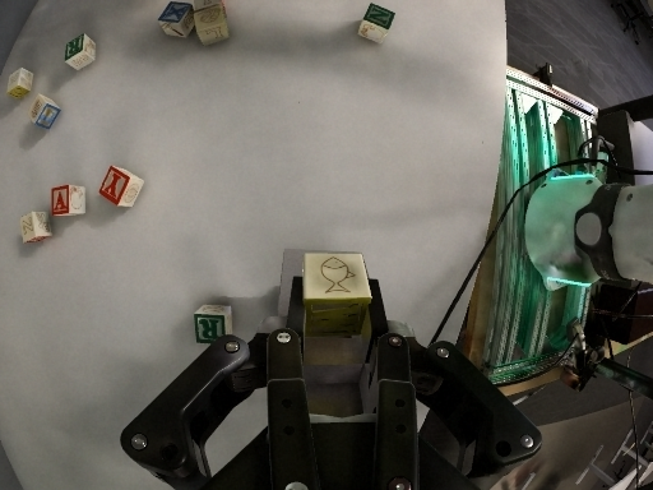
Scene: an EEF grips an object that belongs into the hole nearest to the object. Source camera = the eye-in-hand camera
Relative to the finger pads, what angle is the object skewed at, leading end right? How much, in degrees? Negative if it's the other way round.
-1
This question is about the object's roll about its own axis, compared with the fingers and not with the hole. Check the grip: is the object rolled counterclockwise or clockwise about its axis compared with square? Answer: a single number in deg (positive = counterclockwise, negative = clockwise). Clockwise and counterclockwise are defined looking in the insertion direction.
4
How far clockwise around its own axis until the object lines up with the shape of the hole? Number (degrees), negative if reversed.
1
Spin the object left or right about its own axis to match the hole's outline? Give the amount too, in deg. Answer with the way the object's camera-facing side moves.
Left, 1°
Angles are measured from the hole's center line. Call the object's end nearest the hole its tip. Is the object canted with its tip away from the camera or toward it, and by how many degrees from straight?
Tip away from the camera, 8°
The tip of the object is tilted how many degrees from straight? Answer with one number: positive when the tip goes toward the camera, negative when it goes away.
-8°
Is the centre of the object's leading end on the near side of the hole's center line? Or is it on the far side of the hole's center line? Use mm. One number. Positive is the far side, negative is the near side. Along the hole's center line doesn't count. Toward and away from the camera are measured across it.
-9
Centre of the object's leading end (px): [330, 313]
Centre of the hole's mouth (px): [329, 317]
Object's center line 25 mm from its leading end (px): [335, 280]
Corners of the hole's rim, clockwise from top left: [302, 298], [352, 299], [360, 338], [301, 337]
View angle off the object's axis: 38°
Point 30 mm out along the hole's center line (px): [335, 276]
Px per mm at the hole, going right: 1.7
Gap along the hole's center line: 12 mm
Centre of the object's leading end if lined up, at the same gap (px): [331, 302]
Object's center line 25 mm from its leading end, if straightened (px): [336, 276]
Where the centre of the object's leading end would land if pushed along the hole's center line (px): [328, 328]
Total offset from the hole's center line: 9 mm
